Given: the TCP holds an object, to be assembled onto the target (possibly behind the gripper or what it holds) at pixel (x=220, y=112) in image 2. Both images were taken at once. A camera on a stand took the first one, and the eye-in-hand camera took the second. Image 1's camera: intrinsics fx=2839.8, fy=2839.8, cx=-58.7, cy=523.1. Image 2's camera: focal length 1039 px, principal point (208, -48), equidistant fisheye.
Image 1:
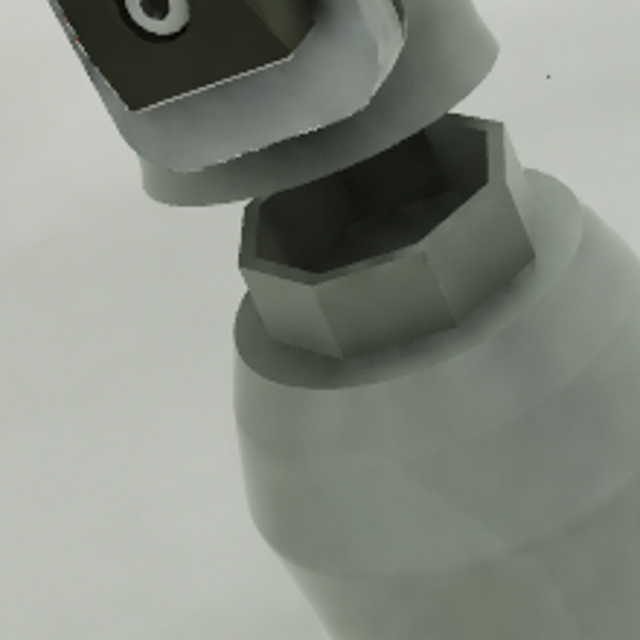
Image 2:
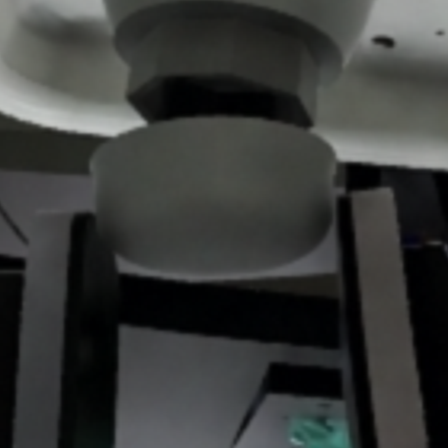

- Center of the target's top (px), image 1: (370, 194)
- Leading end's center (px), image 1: (317, 113)
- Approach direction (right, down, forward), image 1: [0.43, 0.75, 0.51]
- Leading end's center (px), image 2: (213, 168)
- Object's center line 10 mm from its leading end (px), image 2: (215, 246)
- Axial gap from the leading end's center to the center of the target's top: 8.1 mm
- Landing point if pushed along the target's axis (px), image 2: (221, 107)
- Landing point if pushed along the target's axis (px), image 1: (353, 195)

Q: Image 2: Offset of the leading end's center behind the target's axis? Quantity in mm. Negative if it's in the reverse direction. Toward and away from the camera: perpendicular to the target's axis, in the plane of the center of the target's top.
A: -1.5

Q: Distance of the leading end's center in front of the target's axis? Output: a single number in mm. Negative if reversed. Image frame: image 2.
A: 1.5

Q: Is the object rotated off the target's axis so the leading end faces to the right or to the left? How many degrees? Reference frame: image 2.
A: Left, 8°

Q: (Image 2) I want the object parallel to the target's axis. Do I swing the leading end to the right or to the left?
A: Right

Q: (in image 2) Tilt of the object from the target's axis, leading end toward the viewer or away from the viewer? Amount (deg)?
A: Away, 3°
